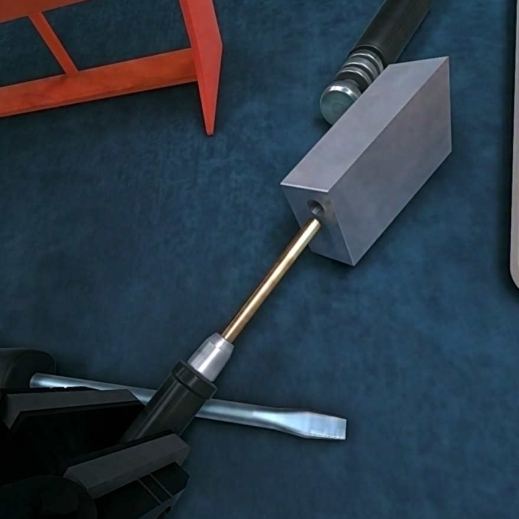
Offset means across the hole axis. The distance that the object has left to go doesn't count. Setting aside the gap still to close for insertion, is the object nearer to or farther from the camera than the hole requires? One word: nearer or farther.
farther
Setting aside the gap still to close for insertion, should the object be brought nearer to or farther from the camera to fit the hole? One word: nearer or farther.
nearer
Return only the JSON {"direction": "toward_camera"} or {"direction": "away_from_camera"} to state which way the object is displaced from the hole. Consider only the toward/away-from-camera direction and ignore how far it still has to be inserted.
{"direction": "away_from_camera"}
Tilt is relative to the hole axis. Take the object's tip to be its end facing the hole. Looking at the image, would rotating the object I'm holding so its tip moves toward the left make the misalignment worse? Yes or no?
Yes
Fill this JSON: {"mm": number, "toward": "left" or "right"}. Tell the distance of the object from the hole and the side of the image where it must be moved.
{"mm": 3, "toward": "left"}
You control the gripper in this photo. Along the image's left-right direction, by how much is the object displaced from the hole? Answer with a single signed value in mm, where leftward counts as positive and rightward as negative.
-3 mm
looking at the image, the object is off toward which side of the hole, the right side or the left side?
the right side
